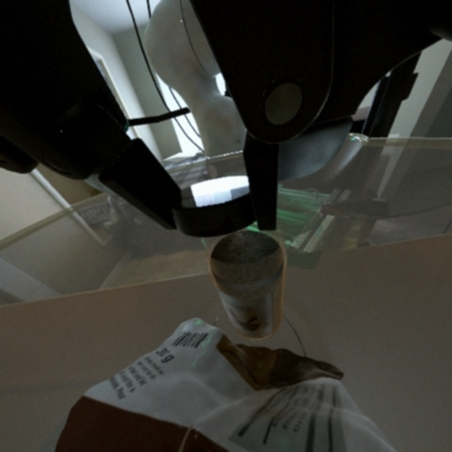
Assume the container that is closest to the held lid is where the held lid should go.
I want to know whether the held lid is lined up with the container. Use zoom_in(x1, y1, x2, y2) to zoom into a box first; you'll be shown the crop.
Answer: zoom_in(150, 150, 350, 350)
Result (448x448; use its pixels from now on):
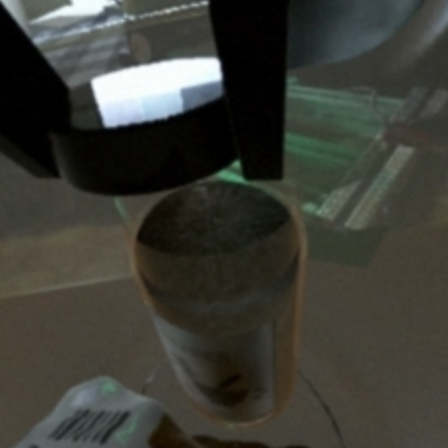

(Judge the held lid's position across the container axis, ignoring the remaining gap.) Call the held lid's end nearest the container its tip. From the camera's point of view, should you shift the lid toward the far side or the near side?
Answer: The near side

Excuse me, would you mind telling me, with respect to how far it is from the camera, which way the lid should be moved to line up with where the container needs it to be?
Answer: Nearer the camera

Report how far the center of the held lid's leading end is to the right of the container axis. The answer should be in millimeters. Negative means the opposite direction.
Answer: -8.4

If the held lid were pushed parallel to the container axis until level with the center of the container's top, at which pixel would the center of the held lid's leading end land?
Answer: (174, 207)

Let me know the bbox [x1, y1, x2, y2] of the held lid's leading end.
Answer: [59, 104, 255, 196]

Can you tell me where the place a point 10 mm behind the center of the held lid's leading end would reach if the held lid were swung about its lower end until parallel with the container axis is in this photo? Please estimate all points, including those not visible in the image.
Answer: (145, 99)

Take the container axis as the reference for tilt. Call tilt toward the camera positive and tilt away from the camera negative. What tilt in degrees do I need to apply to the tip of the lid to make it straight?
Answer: -5°

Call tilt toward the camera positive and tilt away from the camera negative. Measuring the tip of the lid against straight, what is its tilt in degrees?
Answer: +5°

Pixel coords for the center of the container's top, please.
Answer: (211, 227)

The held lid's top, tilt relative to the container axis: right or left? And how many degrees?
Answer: right, 1°

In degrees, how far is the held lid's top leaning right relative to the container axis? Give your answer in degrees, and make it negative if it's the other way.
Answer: +1

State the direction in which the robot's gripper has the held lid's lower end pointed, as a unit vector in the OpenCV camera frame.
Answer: [0.18, 0.85, 0.50]

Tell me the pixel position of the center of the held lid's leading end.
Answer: (156, 139)

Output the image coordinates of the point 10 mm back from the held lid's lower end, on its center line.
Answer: (146, 97)
